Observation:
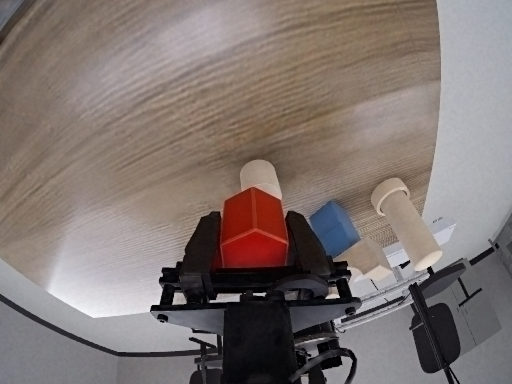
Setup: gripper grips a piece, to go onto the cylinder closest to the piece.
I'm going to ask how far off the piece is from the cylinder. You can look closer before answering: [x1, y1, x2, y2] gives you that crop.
[180, 170, 300, 290]
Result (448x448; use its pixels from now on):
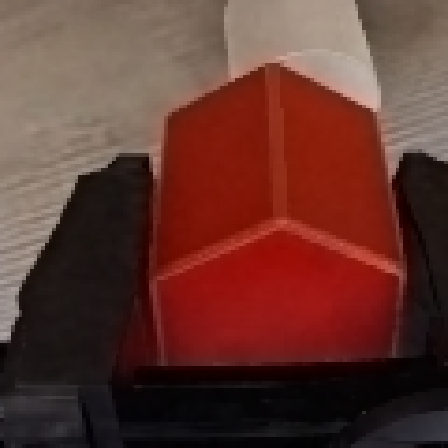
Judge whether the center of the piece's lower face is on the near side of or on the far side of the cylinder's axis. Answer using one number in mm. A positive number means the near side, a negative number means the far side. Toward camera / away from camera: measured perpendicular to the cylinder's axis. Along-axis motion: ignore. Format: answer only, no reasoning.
-0.7
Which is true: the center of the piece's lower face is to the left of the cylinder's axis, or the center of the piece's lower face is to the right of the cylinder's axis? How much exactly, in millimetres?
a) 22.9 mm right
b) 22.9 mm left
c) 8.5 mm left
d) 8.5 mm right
c
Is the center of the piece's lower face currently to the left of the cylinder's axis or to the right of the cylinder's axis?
left
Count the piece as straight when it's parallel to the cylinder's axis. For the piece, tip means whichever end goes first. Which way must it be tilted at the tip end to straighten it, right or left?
left
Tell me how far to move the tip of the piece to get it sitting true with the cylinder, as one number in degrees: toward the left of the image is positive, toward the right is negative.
3°
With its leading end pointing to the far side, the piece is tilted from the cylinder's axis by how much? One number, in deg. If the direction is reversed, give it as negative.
7
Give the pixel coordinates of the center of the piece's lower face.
(271, 158)
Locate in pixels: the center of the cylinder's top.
(308, 108)
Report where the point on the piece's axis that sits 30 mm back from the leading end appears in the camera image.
(277, 278)
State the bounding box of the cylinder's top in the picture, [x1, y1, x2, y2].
[234, 52, 381, 159]
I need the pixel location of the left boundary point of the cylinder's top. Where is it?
(234, 121)
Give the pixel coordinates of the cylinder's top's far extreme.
(316, 158)
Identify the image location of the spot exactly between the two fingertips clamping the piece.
(273, 206)
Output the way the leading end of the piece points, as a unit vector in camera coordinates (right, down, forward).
[-0.04, -0.58, 0.81]
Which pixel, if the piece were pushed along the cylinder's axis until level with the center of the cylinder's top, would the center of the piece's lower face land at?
(265, 118)
